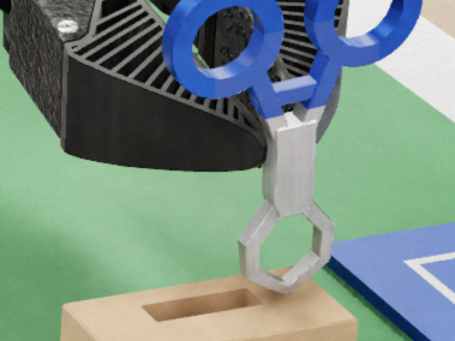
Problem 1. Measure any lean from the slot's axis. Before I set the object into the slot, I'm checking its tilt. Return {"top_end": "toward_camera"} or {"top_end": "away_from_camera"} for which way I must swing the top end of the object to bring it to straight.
{"top_end": "away_from_camera"}
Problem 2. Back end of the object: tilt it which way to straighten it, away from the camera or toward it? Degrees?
Away from the camera, 6°
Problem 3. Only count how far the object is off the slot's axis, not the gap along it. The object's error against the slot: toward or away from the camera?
Away
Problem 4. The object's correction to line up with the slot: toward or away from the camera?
Toward
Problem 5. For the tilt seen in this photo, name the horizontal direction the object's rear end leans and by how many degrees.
Left, 3°
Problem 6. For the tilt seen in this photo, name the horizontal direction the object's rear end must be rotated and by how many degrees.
Right, 3°
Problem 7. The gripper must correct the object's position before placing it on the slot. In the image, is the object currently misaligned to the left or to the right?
To the right
